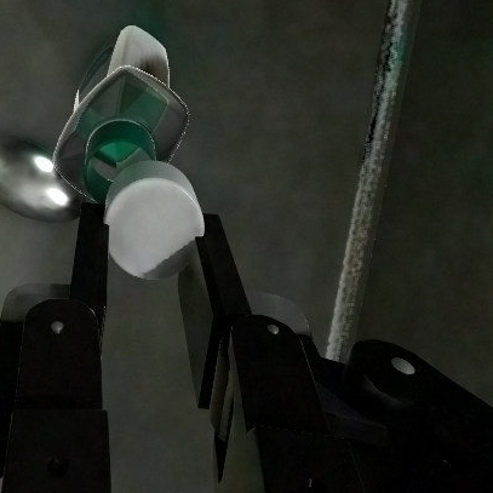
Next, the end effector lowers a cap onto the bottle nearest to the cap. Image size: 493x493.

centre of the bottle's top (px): (120, 174)
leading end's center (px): (150, 205)
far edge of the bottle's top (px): (122, 209)
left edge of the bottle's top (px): (83, 176)
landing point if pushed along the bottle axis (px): (149, 191)
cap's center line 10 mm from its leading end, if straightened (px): (153, 224)

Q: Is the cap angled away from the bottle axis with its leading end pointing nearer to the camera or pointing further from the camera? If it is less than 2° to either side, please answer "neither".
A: further

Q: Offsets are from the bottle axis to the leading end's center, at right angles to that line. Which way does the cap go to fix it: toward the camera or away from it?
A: Toward the camera, 5.3 mm.

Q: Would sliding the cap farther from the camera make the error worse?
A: Yes

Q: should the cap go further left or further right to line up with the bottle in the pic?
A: further left

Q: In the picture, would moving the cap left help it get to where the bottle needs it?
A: Yes
